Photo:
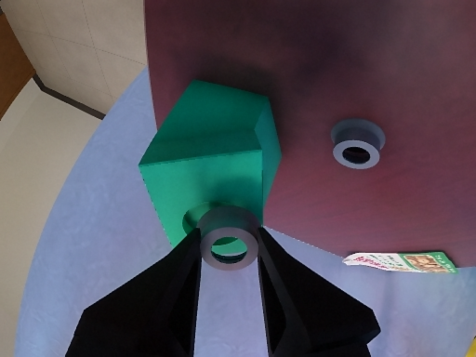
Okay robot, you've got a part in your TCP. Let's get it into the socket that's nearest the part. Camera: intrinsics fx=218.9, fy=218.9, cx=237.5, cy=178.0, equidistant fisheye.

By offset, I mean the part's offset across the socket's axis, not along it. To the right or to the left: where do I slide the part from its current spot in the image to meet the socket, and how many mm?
To the left, 8.0 mm

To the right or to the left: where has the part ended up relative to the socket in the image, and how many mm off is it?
To the right, 8.0 mm

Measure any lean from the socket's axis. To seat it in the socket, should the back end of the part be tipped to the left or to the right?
right

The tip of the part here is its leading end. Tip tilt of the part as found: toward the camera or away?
As found, the tip is tilted 12° away from the camera.

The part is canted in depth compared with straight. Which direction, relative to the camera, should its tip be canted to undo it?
Toward the camera

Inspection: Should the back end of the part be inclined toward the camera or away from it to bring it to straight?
The back end should be inclined 12° away from the camera.
